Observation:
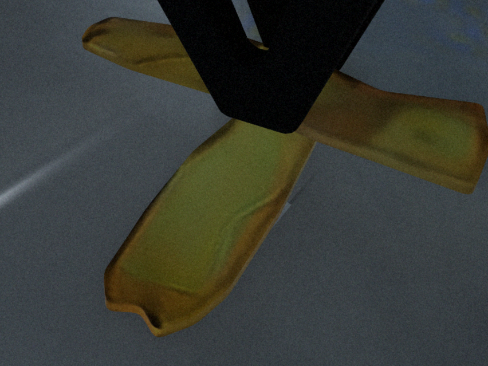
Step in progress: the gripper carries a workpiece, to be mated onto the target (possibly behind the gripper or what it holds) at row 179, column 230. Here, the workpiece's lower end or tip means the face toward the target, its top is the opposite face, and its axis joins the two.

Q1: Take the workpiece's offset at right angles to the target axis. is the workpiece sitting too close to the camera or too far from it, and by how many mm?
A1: too far from the camera, 4.6 mm

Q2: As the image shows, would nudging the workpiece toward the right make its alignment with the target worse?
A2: Yes

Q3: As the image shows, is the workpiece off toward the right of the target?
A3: Yes

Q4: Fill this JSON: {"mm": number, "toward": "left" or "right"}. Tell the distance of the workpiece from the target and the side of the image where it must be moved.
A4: {"mm": 4.4, "toward": "left"}
